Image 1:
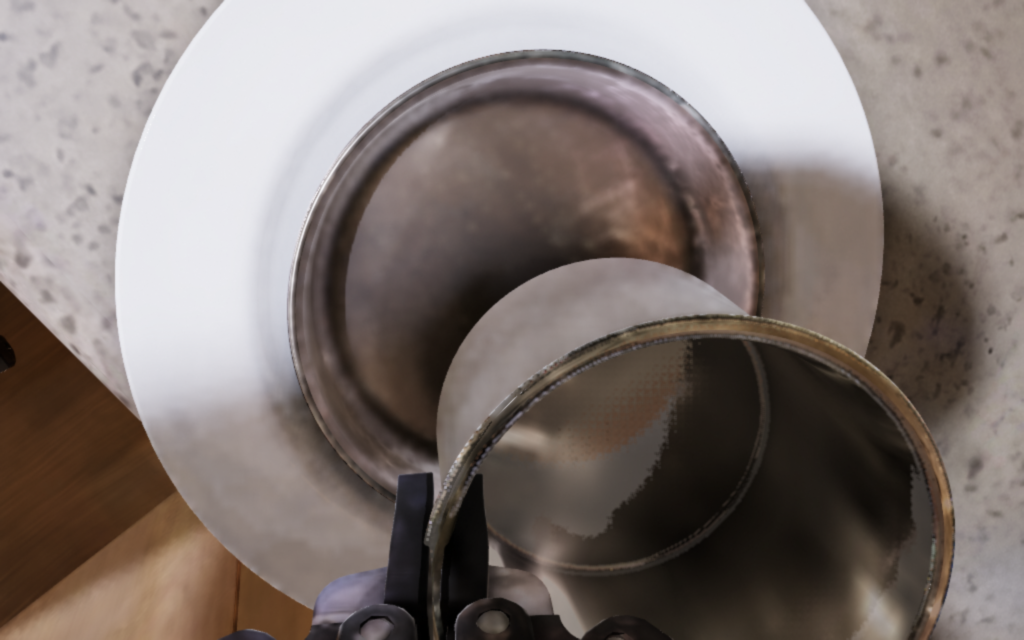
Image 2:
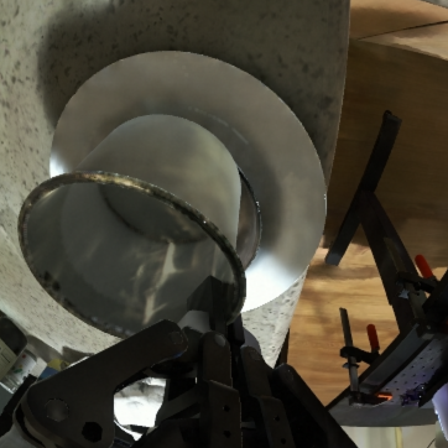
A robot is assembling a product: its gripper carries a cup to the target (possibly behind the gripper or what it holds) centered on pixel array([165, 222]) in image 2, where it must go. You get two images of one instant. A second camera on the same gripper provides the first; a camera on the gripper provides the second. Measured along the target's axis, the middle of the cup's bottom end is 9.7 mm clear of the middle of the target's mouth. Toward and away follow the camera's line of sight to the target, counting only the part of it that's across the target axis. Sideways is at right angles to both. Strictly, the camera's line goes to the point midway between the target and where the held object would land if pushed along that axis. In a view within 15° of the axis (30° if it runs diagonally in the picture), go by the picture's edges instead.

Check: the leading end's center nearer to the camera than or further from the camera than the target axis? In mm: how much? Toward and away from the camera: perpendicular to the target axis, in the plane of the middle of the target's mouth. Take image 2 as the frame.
nearer, 31 mm
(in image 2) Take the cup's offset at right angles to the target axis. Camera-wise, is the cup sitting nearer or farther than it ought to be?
nearer
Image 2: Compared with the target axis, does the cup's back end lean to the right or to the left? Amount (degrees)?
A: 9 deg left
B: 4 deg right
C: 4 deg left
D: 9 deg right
D
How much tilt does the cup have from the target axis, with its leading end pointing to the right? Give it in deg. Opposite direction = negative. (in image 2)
-9
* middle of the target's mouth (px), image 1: (543, 309)
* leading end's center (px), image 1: (606, 422)
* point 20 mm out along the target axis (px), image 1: (567, 328)
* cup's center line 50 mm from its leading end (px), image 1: (654, 508)
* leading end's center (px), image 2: (165, 185)
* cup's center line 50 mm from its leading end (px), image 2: (140, 238)
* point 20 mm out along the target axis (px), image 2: (153, 238)
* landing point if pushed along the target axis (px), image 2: (171, 179)
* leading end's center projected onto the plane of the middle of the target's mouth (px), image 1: (594, 410)
